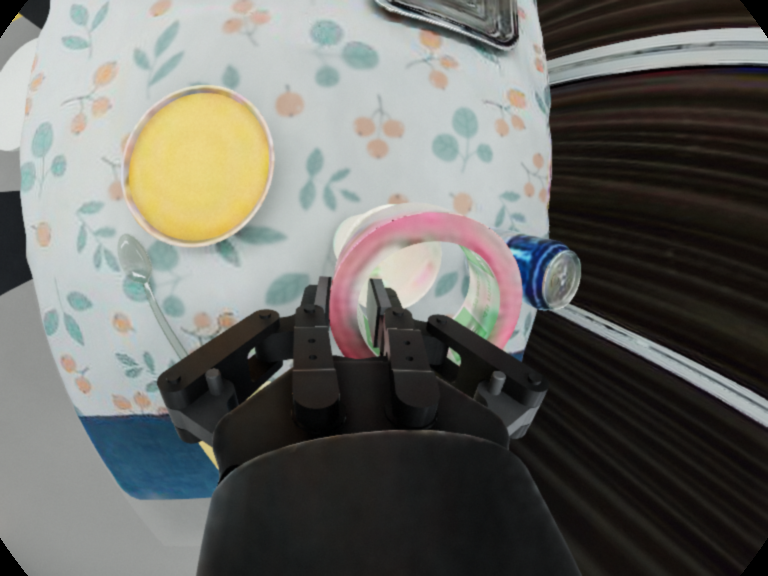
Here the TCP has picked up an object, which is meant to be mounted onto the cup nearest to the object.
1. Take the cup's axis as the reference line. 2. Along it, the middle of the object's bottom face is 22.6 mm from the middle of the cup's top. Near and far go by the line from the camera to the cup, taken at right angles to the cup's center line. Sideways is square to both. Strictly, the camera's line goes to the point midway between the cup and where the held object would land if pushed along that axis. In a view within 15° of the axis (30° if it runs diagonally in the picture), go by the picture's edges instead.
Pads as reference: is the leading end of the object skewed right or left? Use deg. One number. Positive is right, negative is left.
1
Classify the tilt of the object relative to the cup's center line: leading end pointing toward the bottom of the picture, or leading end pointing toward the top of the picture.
up
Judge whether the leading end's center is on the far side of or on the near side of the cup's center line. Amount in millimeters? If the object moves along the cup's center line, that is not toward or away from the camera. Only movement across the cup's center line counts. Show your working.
Leading end at (414, 284), cup at (394, 259)
Gap along the axis ≈ 22.6 mm
Pushed straight on, it lands at (400, 276)
Its miss has a component of 13.7 px to the far side
Scale that way ≈ 1.27 px/mm
Offset = 13.7 / 1.27 = 10.8 mm
Answer: far side, 10.8 mm
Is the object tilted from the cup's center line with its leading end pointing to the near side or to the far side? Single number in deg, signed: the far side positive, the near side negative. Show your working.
Leading end at (414, 284)
30 mm back along its center line: (425, 302)
If it were straight, that would be at (437, 298)
The difference has a component of 7.3 px to the near side
At about 1.44 px/mm, that's 7.3 / 1.44 = 5.1 mm
Its rear end leans asin(5.1 / 30) = 10° that way, so its leading end points to the far side
Answer: 10
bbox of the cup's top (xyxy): [338, 204, 442, 312]
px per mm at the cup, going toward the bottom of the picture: 1.4
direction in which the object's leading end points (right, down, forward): [-0.12, -0.35, 0.93]
